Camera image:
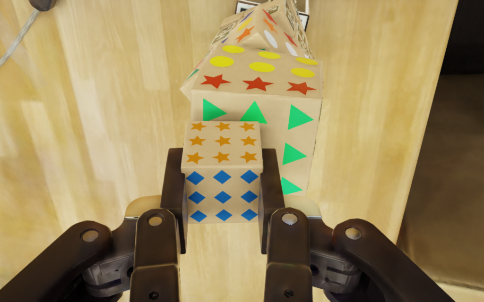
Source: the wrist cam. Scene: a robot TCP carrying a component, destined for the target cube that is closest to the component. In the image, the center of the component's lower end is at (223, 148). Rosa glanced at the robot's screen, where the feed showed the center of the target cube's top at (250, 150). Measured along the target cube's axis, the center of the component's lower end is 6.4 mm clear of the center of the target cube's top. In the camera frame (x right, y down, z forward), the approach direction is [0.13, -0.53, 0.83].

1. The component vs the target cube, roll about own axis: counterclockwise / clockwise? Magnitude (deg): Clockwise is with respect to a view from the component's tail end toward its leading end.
counterclockwise, 2°
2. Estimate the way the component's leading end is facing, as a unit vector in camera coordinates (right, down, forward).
[-0.03, -0.61, 0.79]
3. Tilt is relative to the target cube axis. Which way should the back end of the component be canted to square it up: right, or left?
It should be canted left.
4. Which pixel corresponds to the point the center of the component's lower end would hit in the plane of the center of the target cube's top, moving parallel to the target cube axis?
(225, 141)
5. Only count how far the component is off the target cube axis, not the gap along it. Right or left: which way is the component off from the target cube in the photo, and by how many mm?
Left, 12.0 mm
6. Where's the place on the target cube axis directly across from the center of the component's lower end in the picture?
(249, 158)
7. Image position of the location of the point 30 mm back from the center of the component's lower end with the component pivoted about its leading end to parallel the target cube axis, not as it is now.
(209, 191)
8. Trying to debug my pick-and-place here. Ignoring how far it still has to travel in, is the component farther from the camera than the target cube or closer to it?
Closer
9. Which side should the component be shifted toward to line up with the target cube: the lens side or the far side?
the far side
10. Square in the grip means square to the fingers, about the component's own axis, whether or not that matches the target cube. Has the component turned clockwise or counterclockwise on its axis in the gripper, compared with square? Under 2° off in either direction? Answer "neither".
neither
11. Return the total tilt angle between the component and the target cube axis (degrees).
11°
